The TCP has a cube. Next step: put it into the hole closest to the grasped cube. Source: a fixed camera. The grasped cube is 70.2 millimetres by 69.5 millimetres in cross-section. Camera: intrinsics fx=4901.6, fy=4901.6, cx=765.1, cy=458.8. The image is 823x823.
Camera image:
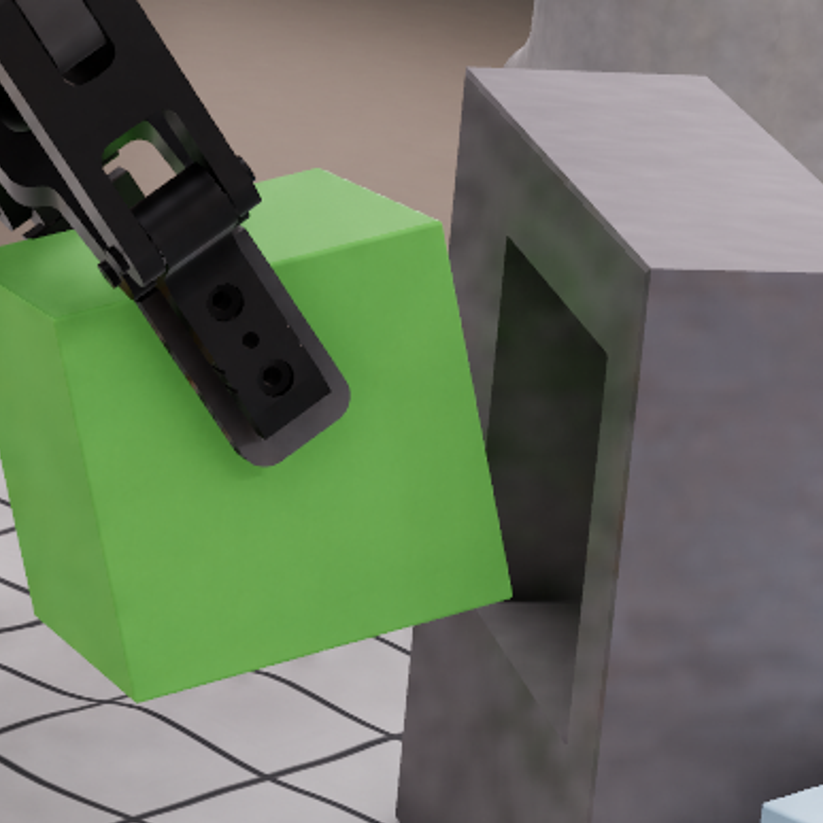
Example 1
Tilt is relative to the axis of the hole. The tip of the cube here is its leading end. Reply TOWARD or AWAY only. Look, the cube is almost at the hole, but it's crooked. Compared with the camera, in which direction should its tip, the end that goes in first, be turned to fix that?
TOWARD
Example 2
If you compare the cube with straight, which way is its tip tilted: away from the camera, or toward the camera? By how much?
Away from the camera, 3 degrees
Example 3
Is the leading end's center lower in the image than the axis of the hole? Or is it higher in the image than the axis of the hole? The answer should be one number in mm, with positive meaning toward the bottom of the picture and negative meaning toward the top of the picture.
-19.1
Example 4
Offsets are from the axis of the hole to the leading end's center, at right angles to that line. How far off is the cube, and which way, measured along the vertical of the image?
19.1 mm toward the top
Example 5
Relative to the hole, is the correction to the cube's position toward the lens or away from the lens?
Toward the lens
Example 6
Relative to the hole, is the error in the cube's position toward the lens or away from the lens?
Away from the lens
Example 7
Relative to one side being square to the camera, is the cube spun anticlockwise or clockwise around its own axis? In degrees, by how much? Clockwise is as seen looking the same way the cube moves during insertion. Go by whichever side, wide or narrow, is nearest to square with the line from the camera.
14 degrees clockwise
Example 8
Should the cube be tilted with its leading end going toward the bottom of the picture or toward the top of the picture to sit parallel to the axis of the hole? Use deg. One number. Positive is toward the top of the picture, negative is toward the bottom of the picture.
-15
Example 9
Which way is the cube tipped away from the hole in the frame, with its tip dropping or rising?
rising
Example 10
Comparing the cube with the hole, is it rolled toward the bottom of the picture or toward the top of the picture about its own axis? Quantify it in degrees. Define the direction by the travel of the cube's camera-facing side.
7 degrees up
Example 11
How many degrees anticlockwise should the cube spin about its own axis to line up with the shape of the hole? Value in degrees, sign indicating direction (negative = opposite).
-7
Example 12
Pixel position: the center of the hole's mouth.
x=536, y=484
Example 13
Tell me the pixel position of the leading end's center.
x=415, y=376
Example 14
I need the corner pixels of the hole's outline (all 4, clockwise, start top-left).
x=506, y=234, x=607, y=354, x=566, y=746, x=470, y=601
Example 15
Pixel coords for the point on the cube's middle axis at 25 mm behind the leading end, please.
x=285, y=411
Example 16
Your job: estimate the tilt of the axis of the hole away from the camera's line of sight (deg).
75
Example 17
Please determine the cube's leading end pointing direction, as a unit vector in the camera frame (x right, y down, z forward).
[0.91, -0.25, 0.33]
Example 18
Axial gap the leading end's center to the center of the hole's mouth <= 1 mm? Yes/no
no
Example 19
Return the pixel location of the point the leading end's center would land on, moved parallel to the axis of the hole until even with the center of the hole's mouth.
x=526, y=379
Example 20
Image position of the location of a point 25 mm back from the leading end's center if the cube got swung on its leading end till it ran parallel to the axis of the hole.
x=279, y=374
